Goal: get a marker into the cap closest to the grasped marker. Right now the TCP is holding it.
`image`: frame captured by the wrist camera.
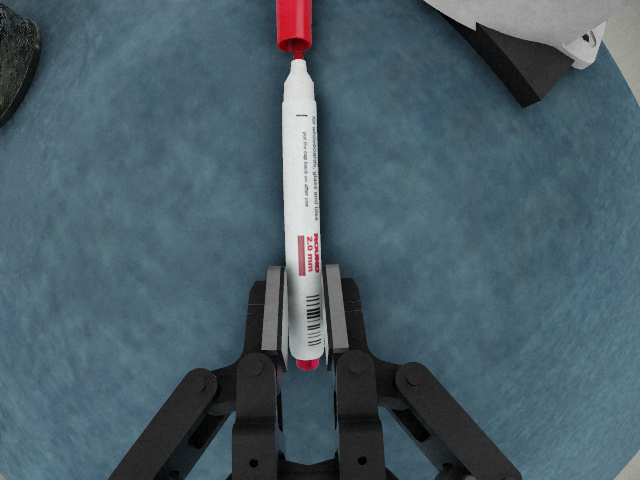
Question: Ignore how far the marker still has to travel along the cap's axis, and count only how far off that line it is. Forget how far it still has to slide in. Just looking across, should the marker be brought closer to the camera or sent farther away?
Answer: closer

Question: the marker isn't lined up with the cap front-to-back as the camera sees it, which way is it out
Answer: back, away from the camera

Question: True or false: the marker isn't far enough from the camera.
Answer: False

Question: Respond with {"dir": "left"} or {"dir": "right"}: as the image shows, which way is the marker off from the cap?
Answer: {"dir": "right"}
